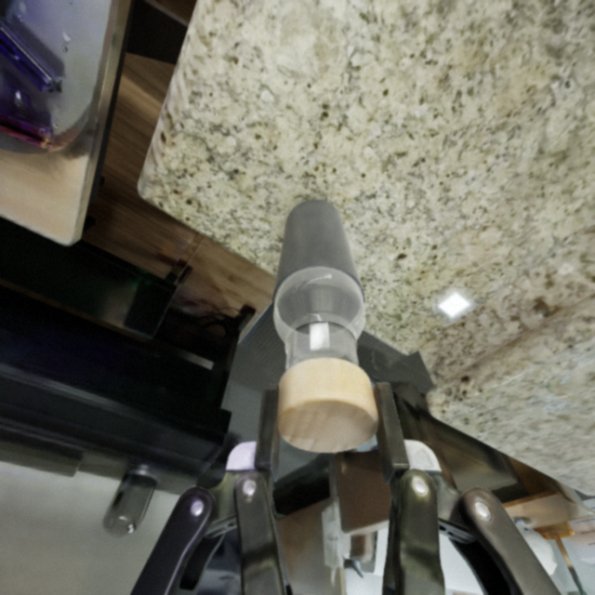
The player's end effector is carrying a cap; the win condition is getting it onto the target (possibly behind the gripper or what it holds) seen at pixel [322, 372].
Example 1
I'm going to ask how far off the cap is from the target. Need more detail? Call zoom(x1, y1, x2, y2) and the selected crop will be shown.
zoom(250, 300, 420, 470)
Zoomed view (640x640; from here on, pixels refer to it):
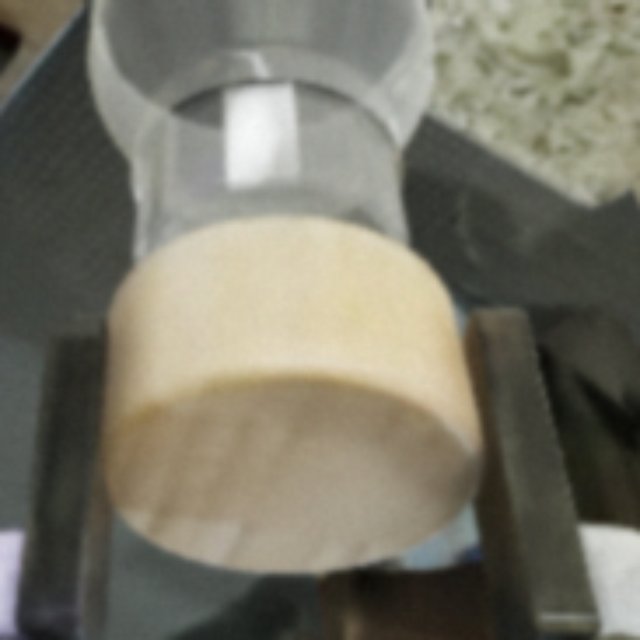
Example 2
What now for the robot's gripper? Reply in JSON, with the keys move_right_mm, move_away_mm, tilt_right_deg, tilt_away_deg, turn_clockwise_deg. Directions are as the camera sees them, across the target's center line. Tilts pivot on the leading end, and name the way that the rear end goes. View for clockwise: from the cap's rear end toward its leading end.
{"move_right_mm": -0.5, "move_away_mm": 2.6, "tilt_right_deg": 0, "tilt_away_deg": 1, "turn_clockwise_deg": 0}
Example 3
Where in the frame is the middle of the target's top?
[271, 272]
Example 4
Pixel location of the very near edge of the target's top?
[265, 175]
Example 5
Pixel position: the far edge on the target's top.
[276, 354]
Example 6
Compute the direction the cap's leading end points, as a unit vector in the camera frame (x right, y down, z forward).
[0.02, -0.58, 0.81]
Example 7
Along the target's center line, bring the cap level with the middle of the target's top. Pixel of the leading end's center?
[274, 261]
